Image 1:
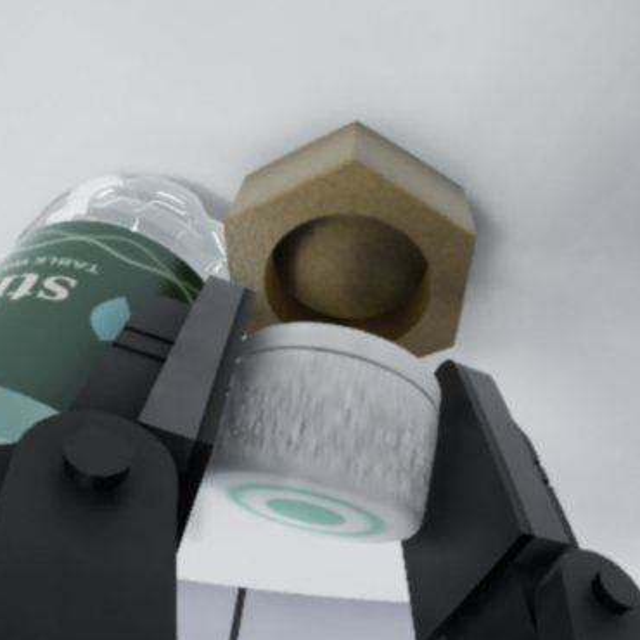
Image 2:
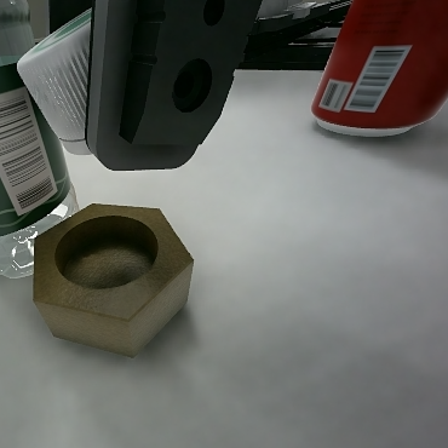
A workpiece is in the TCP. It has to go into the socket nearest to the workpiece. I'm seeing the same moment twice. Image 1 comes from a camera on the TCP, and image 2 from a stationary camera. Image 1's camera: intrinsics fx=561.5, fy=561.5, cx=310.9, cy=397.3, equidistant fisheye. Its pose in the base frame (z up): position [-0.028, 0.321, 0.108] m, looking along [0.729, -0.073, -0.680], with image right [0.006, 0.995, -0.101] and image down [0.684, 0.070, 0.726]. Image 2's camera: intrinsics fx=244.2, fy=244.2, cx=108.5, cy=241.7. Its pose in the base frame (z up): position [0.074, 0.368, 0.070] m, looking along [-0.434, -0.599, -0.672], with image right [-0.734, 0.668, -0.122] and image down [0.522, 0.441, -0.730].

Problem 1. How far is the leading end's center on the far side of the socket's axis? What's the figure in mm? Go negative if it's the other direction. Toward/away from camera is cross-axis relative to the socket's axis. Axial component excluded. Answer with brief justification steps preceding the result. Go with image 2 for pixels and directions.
Image 2: leading end at [116, 117], socket at [105, 246]
Image 1: leading end at [336, 382], socket at [347, 288]
Let g be the gap along the axis, d the offset away from image 2's camera, and s the offset to the right in image 2
s ≈ 8.1 mm
In image 2 it looks 31.3 mm out along the axis: 0.73 g + 0.68 d - 0.05 s = 31.3
In image 1 it looks 13.5 mm out along the axis: 0.58 g - 0.48 d - 0.65 s = 13.5
Solving: g = 37.6 mm, d = 6.3 mm
Answer: +6.3
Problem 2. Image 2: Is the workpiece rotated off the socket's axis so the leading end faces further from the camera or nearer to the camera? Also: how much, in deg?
Further, 5°
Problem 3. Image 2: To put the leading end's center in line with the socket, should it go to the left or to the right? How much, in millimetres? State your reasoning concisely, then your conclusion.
Leading end at [116, 117], socket at [105, 246]
Gap along the axis ≈ 37.6 mm
Pushed straight in, it lands at [127, 231]
Its miss has a component of 23.4 px to the right
Scale that way ≈ 2.9 px/mm
Offset = 23.4 / 2.9 = 8.1 mm
Answer: Left, 8.1 mm
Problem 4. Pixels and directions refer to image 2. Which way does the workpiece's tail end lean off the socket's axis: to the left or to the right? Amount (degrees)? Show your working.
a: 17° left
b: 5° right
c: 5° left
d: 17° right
Leading end at [116, 117]
10 mm back along its center line: [99, 75]
If it were straight, that would be at [112, 69]
The difference has a component of 13.4 px to the left
At about 4.49 px/mm, that's 13.4 / 4.49 = 3.0 mm
Its tail end leans asin(3.0 / 10) = 17° that way, so its leading end points to the right
Answer: a
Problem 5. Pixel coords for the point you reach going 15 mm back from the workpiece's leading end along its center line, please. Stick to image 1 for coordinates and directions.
[313, 480]
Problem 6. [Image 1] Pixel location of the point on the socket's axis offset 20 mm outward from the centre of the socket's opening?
[341, 353]
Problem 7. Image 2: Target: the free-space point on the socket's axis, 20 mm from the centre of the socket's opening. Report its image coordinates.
[96, 195]
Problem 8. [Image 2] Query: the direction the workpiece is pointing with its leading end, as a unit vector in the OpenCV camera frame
[0.41, 0.60, 0.69]
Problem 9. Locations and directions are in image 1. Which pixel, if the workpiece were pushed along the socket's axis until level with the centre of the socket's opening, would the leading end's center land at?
[349, 245]
